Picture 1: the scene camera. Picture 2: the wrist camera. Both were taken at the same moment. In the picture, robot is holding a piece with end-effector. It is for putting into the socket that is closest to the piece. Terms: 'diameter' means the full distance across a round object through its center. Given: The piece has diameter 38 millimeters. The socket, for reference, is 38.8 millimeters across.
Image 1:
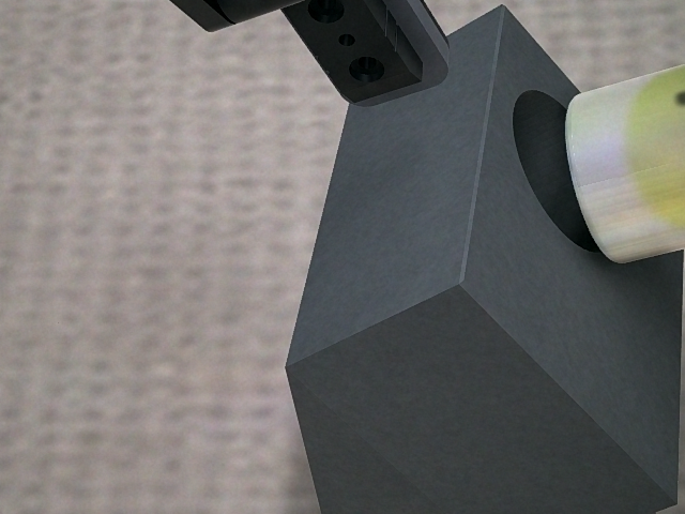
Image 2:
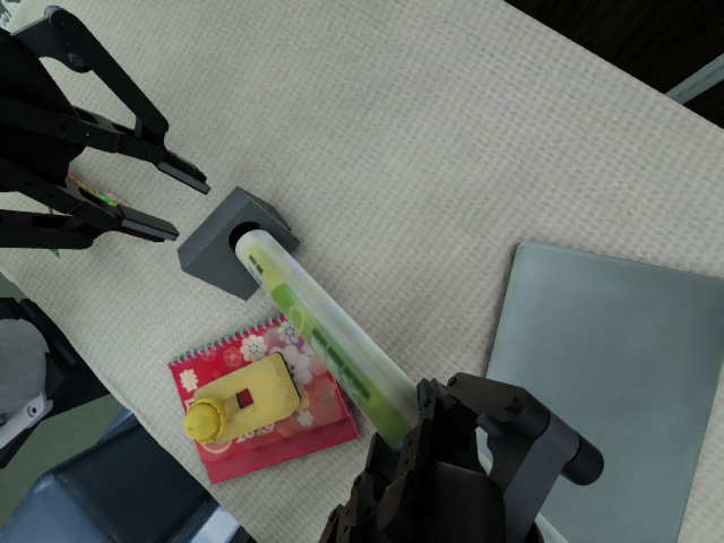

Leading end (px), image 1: [594, 180]
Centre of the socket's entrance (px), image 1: [566, 170]
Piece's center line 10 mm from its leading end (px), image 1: [638, 169]
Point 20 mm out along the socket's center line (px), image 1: [643, 131]
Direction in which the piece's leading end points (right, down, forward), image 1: [-0.89, 0.23, 0.40]
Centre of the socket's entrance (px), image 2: [249, 239]
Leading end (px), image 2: [253, 245]
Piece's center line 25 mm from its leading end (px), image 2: [266, 259]
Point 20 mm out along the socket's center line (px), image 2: [255, 248]
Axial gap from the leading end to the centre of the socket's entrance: 4 mm
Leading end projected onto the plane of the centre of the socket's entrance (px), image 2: [252, 243]
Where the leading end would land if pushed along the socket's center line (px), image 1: [577, 188]
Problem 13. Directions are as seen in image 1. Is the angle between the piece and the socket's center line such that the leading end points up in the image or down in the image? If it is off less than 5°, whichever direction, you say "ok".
Up
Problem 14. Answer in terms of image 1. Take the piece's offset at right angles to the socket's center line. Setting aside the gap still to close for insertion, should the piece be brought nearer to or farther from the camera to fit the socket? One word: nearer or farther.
nearer
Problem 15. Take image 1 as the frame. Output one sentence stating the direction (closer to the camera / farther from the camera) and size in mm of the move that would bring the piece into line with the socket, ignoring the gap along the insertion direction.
Move it 1 mm closer to the camera.
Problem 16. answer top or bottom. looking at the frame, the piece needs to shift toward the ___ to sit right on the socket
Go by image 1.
top
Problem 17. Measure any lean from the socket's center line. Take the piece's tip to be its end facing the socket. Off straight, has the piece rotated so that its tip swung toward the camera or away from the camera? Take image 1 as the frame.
Toward the camera
